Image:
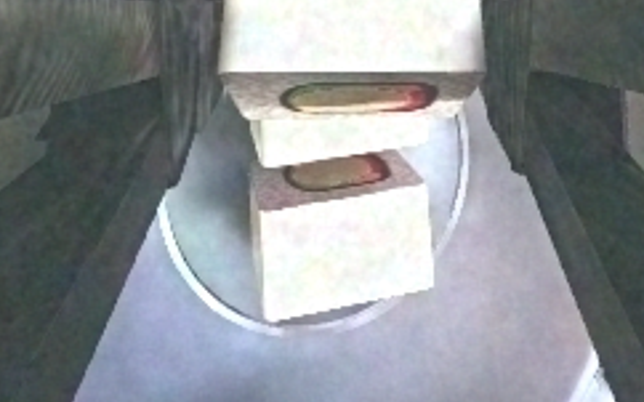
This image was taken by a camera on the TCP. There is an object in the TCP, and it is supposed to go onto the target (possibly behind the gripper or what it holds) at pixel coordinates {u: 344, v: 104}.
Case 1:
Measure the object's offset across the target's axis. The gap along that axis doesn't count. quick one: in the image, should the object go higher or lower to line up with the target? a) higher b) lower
a
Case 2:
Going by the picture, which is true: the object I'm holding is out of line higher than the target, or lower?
lower
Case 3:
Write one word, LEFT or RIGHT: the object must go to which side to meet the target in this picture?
RIGHT
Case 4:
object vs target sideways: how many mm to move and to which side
1.3 mm, right
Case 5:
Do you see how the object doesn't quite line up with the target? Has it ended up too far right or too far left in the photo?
It's ended up too far left.
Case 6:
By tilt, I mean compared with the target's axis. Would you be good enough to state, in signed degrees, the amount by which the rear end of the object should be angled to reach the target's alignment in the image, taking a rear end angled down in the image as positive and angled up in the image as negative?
+22°
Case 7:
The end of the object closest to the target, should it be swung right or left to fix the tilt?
It should be swung left.
